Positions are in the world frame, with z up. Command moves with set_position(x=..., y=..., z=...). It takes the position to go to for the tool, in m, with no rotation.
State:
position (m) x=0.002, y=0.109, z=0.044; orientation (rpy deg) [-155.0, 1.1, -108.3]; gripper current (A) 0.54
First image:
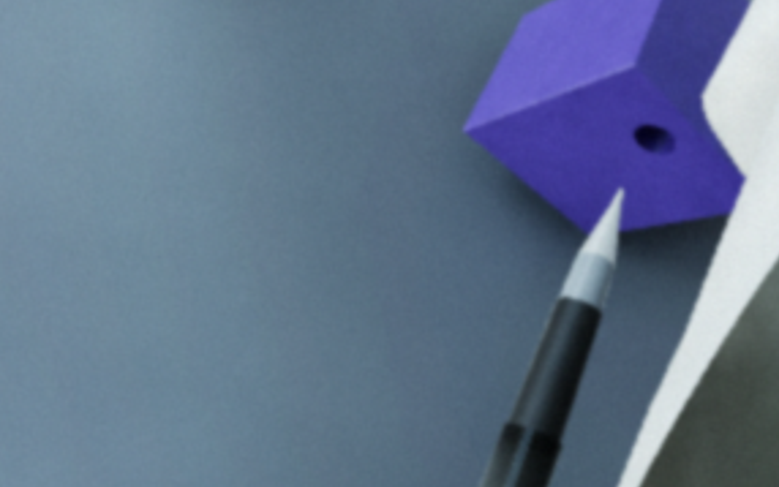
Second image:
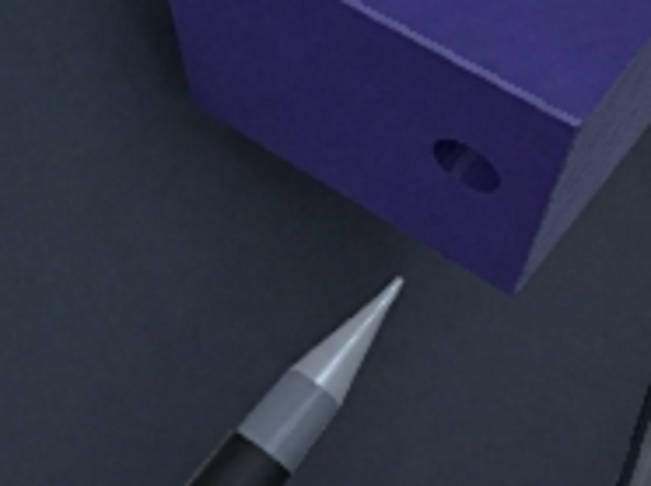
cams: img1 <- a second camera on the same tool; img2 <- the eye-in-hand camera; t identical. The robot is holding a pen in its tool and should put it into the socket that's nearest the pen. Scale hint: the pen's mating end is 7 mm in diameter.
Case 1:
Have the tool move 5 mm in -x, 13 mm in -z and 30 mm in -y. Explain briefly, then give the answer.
Now at x=0.002, y=0.109, z=0.044
Move by x=-0.005, y=-0.030, z=-0.013
x: 0.002 - 0.005 = -0.003
y: 0.109 - 0.030 = 0.079
z: 0.044 - 0.013 = 0.031
Answer: set_position(x=-0.003, y=0.079, z=0.031)
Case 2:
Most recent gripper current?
0.54 A
